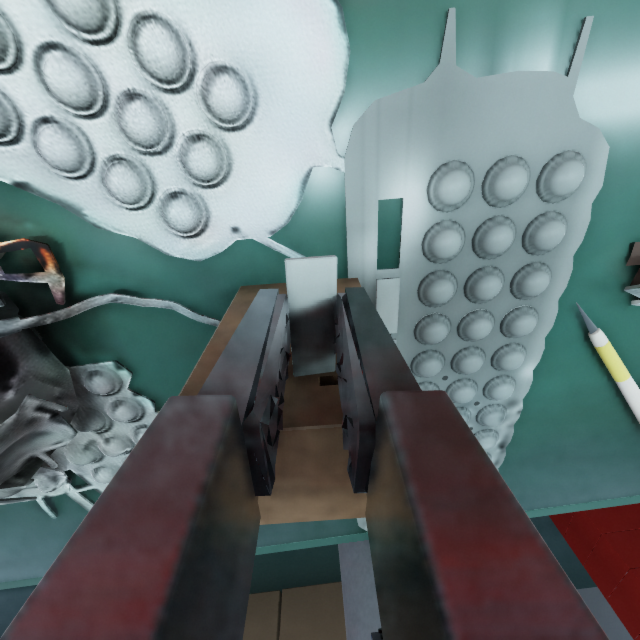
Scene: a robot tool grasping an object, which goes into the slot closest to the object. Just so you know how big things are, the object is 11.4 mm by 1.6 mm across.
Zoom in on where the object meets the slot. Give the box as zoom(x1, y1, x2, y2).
zoom(220, 250, 400, 430)
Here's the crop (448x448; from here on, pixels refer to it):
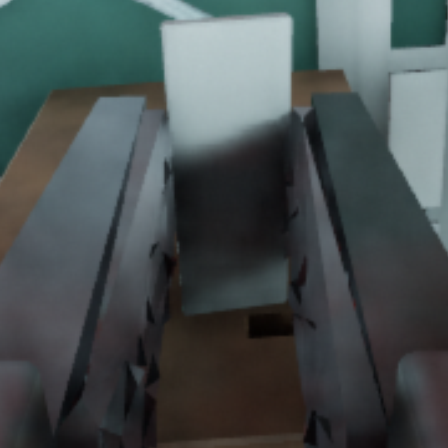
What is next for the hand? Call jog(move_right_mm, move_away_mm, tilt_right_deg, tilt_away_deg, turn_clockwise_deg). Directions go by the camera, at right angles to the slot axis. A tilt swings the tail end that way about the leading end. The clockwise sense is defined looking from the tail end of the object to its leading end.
jog(7.7, -3.1, -3, 1, 9)
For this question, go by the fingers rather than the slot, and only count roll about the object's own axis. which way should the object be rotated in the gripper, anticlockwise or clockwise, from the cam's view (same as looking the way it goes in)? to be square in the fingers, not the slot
clockwise
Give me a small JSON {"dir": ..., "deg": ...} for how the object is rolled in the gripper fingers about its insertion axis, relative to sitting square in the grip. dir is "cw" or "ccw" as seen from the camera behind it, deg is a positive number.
{"dir": "ccw", "deg": 9.7}
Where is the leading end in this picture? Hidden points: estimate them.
(235, 305)
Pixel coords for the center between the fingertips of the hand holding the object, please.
(230, 172)
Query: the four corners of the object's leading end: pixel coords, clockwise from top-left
(182, 307), (284, 294), (287, 303), (183, 317)
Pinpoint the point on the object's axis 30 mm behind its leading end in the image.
(227, 40)
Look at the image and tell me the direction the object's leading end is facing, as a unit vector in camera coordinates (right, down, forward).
[0.01, 0.87, 0.50]
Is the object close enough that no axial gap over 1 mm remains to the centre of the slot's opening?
yes
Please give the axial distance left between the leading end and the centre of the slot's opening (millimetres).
0 mm
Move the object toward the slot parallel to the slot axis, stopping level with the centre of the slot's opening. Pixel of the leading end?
(235, 307)
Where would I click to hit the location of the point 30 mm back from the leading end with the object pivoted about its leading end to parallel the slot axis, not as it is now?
(209, 39)
